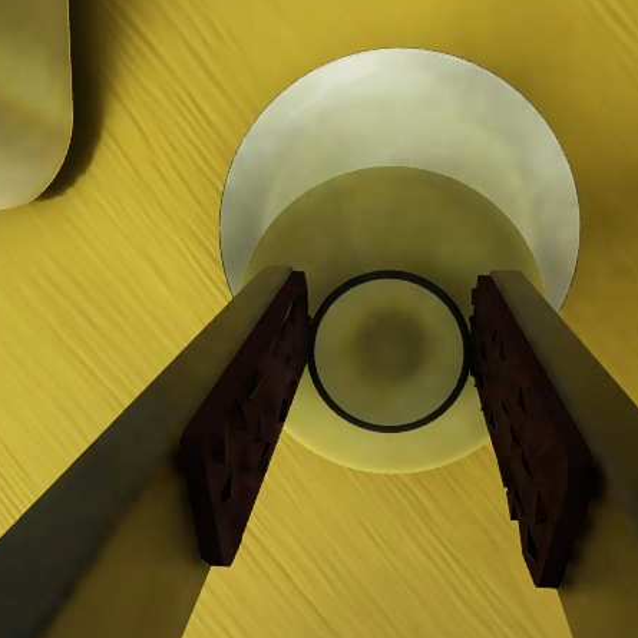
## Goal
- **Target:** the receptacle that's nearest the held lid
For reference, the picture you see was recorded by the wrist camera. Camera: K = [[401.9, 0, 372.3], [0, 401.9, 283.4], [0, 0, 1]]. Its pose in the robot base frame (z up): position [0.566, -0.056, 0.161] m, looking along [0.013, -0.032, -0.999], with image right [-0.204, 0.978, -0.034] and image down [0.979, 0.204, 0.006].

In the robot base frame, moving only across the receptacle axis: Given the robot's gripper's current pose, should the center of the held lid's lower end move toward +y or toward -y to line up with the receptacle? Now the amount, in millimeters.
-y, 2.9 mm
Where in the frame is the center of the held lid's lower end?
(389, 322)
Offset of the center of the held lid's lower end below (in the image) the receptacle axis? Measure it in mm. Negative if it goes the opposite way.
23.3
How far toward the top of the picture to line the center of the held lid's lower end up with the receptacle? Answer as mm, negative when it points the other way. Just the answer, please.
23.3
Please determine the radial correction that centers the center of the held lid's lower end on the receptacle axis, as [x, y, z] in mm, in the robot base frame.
[-23.1, -2.9, 0.0]
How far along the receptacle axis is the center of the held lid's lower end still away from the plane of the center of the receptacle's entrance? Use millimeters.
Hard to tell from nearly end-on: probably 0 to 12 mm. A look from the side would settle it.
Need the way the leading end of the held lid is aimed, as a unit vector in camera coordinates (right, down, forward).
[0.05, -0.07, 1.00]
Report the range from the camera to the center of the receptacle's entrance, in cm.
10.1 cm
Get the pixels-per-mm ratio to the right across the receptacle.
4.0
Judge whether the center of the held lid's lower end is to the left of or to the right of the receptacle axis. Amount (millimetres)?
Left, 1.9 mm
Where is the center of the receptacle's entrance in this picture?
(397, 228)
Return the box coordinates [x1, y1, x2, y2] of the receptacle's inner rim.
[226, 54, 571, 400]
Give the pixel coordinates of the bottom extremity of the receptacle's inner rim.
(397, 402)
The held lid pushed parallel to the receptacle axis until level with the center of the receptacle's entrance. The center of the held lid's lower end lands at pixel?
(389, 321)
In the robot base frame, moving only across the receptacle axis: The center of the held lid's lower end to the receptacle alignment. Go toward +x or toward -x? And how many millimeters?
-x, 23.1 mm
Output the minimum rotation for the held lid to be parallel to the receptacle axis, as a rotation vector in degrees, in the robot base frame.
[0, -4, 0]
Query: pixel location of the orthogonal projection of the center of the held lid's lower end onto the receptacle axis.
(397, 227)
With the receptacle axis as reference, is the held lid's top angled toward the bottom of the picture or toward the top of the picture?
Down
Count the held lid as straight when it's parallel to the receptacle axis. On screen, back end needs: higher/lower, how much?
Higher, 4°
